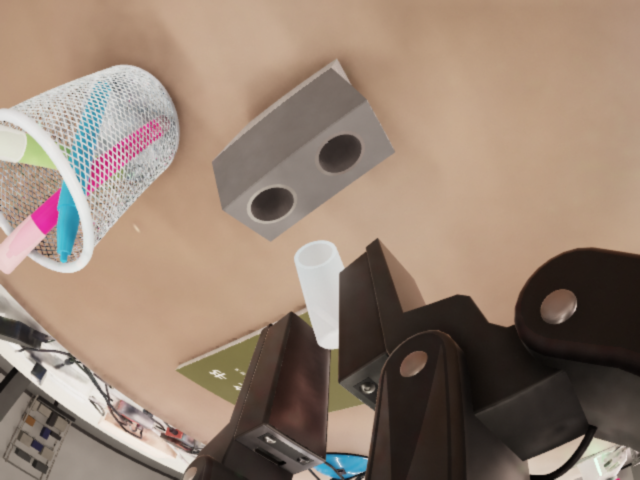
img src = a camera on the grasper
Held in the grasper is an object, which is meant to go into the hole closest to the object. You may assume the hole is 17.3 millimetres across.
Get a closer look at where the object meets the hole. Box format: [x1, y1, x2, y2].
[210, 180, 420, 390]
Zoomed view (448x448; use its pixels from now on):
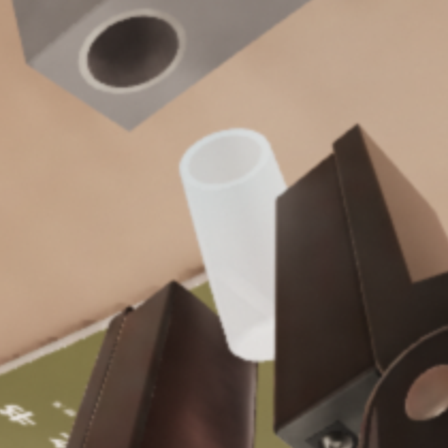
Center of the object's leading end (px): (225, 160)
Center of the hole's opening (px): (133, 53)
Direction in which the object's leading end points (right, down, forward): [-0.26, -0.73, 0.63]
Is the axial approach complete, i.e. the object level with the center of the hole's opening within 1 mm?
No
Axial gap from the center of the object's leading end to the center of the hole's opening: 26.4 mm
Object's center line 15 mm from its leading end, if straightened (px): (259, 235)
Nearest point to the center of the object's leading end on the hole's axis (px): (177, 164)
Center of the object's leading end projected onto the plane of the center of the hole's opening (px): (176, 53)
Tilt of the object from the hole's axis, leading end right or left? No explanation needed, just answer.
Right
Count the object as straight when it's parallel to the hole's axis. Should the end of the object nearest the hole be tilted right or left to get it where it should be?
left
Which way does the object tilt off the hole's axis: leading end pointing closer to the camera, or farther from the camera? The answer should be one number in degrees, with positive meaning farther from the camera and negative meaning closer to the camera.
3
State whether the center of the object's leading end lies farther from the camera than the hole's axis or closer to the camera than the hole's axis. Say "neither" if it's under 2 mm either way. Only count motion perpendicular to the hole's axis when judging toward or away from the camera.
Farther
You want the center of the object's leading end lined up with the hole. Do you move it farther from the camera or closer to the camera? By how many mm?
4.5 mm closer
